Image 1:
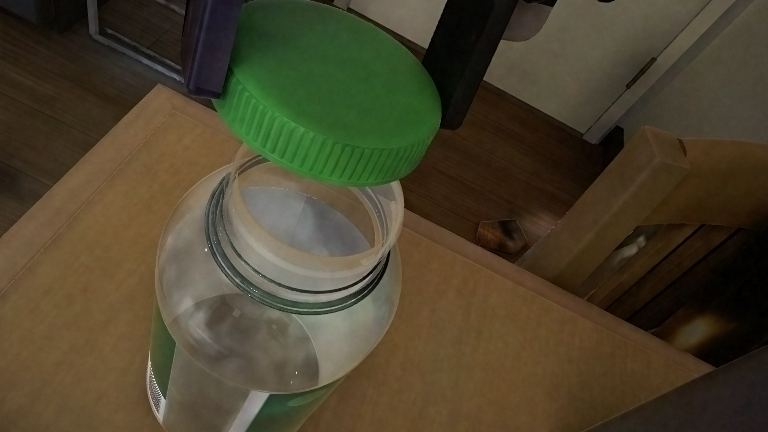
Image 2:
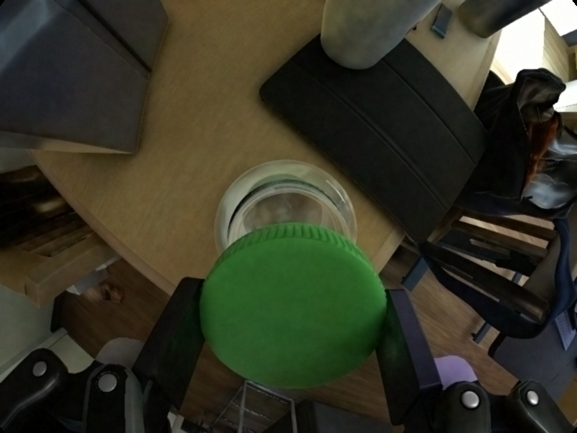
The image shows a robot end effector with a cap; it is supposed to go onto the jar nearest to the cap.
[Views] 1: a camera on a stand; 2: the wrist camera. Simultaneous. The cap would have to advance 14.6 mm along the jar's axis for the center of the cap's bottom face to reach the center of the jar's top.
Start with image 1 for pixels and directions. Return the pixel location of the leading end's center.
(324, 101)
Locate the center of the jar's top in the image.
(323, 183)
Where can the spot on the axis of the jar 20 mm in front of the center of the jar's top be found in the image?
(345, 134)
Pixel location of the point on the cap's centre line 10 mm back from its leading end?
(336, 71)
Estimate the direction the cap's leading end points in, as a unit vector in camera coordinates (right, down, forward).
[-0.39, 0.62, 0.68]
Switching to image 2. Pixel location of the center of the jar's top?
(290, 252)
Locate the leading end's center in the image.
(292, 309)
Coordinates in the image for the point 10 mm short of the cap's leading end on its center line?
(292, 326)
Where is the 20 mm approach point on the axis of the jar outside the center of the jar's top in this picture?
(293, 269)
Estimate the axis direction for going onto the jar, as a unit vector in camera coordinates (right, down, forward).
[-0.05, -0.11, 0.99]
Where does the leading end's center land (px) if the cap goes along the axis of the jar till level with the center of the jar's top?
(290, 291)
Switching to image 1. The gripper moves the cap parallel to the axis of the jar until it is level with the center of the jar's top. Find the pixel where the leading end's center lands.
(309, 138)
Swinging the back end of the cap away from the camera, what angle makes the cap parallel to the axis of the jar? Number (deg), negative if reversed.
-7
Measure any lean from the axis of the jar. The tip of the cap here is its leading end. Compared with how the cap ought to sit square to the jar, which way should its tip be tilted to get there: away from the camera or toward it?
Away from the camera
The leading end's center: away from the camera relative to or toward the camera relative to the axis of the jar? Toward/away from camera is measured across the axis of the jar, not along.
Away
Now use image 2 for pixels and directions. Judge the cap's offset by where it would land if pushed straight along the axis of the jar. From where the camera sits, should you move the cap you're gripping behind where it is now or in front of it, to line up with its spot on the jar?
In front
